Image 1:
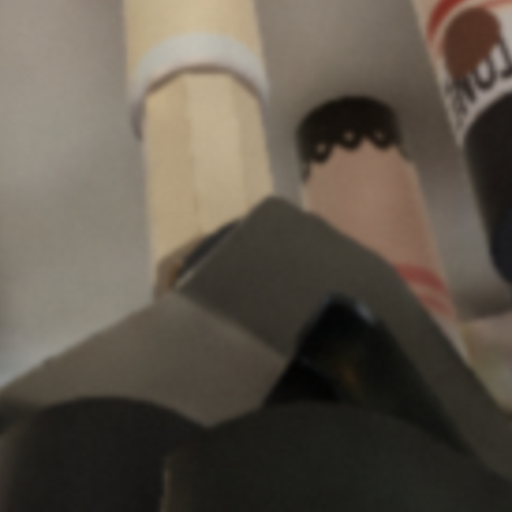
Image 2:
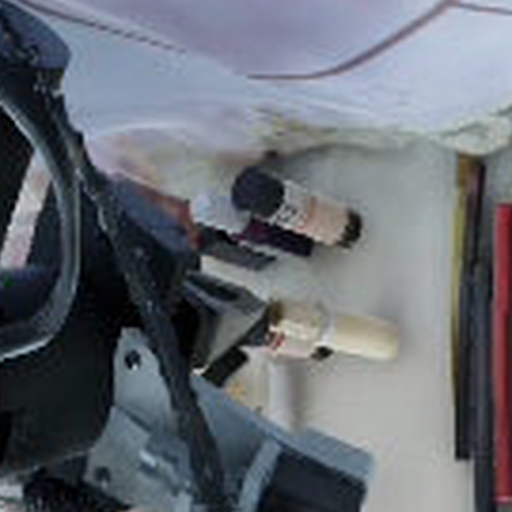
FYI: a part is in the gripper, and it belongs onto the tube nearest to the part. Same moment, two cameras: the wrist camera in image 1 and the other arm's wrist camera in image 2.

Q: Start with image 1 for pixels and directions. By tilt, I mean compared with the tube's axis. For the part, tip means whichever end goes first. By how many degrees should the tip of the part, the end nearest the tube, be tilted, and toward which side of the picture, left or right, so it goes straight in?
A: 12° to the right

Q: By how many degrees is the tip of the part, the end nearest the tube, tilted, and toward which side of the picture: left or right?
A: 12° to the left

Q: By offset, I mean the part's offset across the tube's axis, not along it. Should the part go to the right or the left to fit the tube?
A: It should go to the left.

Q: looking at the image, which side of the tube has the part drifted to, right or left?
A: right

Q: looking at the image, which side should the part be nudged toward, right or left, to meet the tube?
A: left

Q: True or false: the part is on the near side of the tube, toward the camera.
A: True

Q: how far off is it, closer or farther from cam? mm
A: closer, 4.9 mm
